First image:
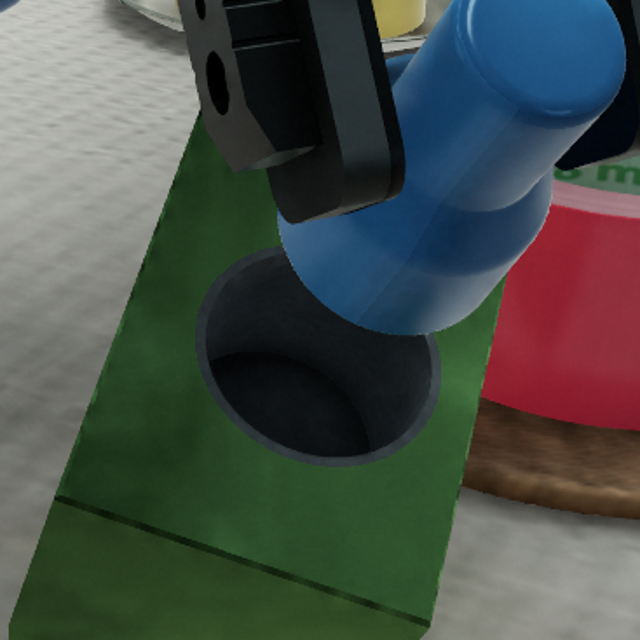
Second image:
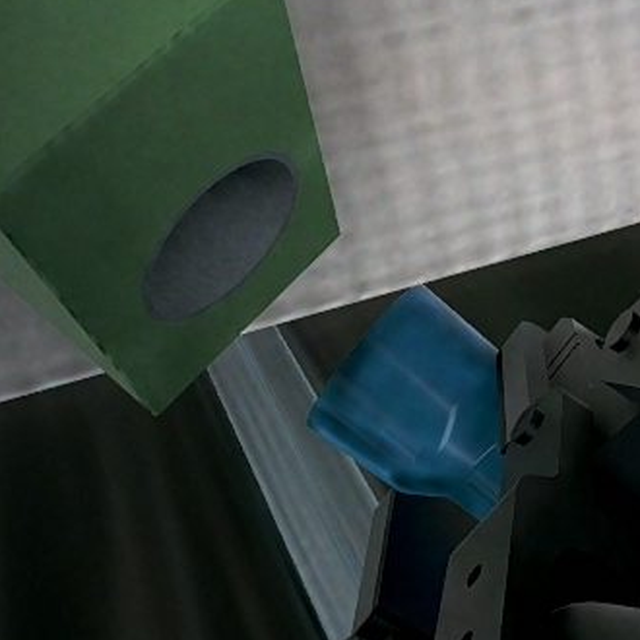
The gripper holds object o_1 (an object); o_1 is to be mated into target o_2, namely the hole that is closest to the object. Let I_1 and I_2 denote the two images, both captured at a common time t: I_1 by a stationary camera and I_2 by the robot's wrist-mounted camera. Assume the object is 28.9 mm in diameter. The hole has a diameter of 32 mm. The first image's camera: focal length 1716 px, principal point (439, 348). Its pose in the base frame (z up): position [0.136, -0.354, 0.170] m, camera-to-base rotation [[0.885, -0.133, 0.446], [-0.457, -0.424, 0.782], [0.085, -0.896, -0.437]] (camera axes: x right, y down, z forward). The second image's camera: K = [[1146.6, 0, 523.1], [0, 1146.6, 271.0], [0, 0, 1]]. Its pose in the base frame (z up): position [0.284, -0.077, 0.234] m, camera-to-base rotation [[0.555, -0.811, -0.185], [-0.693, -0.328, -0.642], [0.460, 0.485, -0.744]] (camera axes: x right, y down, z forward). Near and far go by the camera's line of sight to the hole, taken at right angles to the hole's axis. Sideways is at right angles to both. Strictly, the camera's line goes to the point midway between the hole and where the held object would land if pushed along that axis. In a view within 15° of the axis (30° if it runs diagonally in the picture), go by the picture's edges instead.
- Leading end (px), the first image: (391, 224)
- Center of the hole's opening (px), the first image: (321, 351)
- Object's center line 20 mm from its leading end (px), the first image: (449, 153)
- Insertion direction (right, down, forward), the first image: [-0.33, 0.49, 0.81]
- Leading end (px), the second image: (364, 353)
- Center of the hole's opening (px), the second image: (224, 238)
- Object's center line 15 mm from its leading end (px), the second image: (438, 411)
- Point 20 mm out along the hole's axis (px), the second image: (312, 309)
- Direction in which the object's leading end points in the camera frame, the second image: [-0.79, -0.61, 0.07]
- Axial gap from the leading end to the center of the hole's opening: 31.7 mm
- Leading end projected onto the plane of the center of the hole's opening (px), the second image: (224, 239)
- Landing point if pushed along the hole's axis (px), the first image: (320, 352)
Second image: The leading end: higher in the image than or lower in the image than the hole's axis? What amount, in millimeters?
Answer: Lower, 0.1 mm
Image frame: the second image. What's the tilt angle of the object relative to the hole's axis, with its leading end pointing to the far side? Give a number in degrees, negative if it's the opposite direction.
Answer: -10
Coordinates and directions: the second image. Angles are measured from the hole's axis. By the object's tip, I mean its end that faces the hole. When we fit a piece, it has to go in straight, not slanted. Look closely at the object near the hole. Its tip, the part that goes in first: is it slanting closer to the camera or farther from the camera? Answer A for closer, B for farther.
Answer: A
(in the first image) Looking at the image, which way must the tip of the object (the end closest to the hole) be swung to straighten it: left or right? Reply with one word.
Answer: right
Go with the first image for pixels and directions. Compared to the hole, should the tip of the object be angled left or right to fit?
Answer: Right.
